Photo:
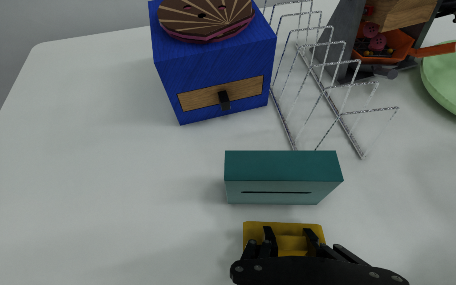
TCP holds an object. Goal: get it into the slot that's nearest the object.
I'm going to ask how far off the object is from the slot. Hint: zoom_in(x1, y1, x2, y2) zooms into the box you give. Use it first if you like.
zoom_in(220, 155, 350, 285)
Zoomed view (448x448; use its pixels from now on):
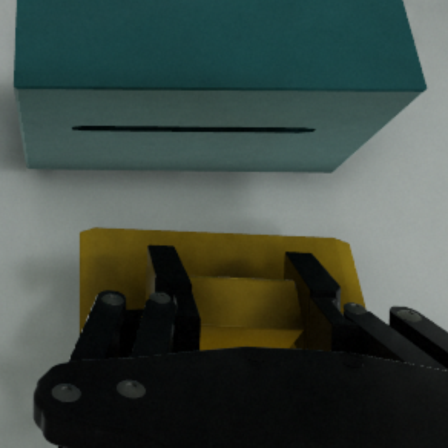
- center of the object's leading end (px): (212, 235)
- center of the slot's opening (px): (192, 129)
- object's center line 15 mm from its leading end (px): (219, 293)
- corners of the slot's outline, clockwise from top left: (71, 125), (317, 127), (312, 133), (71, 130)
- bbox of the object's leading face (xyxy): [80, 226, 349, 244]
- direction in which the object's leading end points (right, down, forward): [0.05, -0.72, 0.69]
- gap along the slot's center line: 31.3 mm
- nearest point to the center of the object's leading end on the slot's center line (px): (203, 240)
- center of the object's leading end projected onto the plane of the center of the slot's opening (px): (200, 121)
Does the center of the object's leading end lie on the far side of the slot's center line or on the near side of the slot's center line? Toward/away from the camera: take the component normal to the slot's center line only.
near side
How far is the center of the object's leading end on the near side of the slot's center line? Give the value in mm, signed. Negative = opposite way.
6.5
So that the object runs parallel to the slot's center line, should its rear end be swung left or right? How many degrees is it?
1° left
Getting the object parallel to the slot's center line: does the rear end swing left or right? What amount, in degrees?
1° left
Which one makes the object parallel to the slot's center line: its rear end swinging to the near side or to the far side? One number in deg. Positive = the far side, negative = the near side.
12
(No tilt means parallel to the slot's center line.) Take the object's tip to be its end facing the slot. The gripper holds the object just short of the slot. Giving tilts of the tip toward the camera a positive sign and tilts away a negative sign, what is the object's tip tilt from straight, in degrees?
-12°
